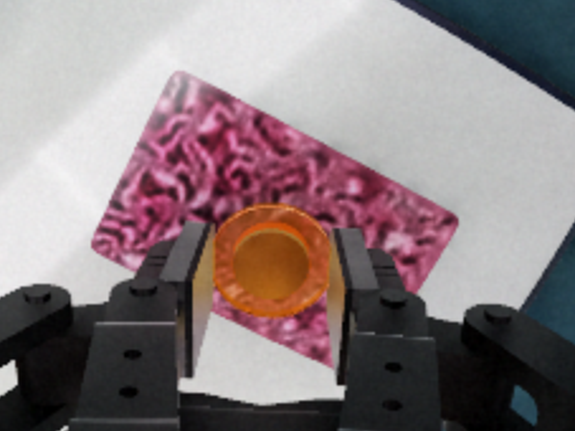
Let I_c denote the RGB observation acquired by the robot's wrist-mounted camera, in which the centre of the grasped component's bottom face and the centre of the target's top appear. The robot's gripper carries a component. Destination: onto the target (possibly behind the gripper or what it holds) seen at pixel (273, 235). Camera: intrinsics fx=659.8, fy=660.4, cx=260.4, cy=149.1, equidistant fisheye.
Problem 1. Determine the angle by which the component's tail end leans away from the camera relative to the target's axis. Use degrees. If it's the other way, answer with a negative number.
5
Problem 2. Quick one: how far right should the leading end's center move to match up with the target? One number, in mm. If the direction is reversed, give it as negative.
0.4
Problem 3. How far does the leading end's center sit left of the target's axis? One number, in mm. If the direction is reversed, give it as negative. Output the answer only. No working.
0.4
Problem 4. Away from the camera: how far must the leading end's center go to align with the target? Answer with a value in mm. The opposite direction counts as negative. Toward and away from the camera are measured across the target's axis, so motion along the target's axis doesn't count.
0.4
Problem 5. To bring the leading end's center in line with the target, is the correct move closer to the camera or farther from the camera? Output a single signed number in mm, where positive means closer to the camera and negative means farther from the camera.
-0.4
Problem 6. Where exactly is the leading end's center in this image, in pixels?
(271, 257)
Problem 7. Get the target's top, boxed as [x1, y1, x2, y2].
[86, 65, 464, 381]
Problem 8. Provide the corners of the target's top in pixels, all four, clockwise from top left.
(174, 65), (464, 218), (359, 381), (86, 248)
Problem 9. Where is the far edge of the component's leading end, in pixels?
(269, 309)
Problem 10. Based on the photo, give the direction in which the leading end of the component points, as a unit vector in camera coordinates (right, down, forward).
[0.04, -0.28, 0.96]
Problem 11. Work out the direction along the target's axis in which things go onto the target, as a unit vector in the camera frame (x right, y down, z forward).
[0.03, -0.20, 0.98]
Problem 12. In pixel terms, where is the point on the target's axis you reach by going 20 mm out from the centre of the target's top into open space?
(272, 262)
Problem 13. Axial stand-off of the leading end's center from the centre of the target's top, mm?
17.2 mm
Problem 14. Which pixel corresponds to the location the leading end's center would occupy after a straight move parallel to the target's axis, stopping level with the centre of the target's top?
(272, 234)
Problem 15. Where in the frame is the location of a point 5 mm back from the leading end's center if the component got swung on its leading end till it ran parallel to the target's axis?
(271, 264)
